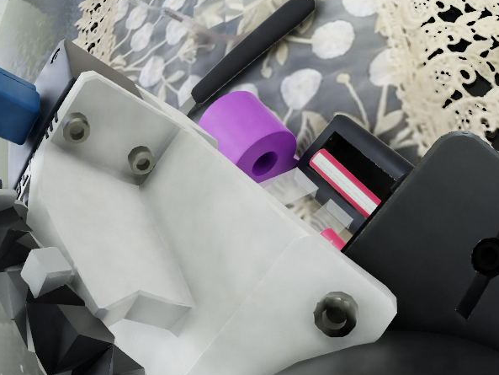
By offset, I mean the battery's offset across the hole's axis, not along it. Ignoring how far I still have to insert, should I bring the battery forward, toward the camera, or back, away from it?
I should bring it back.
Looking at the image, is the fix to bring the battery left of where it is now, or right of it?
The fix is to bring it right.
